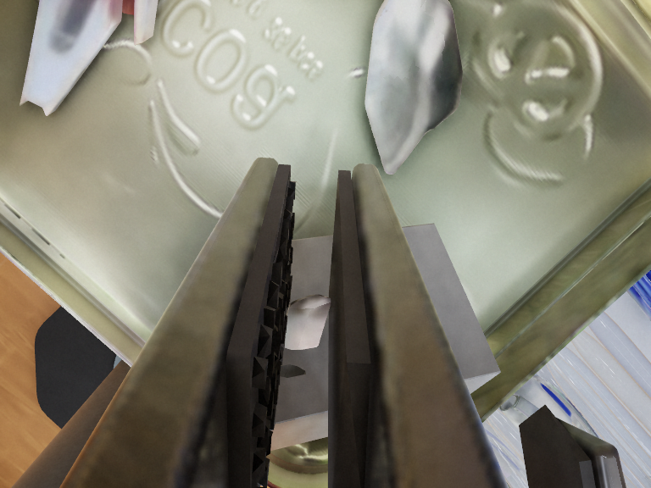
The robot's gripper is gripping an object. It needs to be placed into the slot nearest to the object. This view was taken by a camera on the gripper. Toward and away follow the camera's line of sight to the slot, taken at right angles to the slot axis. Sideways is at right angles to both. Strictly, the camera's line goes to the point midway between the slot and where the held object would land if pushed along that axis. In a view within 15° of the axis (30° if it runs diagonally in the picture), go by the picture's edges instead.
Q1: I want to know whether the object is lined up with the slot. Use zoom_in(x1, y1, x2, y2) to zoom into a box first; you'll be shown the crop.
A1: zoom_in(130, 260, 340, 470)
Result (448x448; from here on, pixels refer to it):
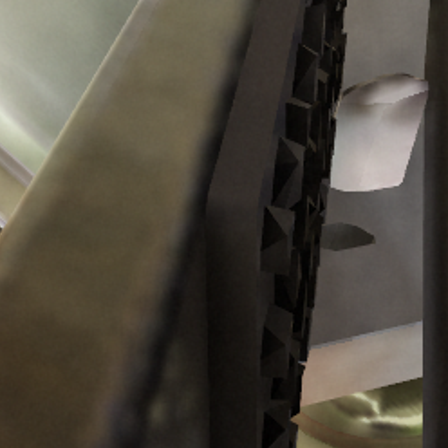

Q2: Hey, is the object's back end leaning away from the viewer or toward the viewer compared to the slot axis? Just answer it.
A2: Away

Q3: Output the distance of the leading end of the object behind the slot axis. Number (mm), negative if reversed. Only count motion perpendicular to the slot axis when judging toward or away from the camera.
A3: -7

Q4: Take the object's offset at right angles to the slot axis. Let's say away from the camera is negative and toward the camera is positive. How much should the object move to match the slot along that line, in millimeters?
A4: -7 mm

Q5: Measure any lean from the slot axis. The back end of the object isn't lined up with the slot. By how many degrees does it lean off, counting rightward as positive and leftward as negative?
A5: -3°

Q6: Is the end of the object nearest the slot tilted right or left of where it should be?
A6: right

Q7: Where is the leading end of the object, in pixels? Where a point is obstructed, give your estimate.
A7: (358, 185)

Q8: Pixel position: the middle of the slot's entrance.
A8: (338, 236)

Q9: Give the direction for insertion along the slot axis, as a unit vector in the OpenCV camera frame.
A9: [-0.20, 0.54, 0.82]

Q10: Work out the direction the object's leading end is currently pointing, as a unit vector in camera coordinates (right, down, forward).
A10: [-0.18, 0.62, 0.76]

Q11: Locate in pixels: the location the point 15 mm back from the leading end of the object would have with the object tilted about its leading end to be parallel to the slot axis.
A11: (390, 111)

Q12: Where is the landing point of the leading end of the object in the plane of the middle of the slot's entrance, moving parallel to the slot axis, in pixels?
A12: (313, 290)

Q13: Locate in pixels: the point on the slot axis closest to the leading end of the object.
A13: (386, 122)

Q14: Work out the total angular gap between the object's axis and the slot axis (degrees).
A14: 6°
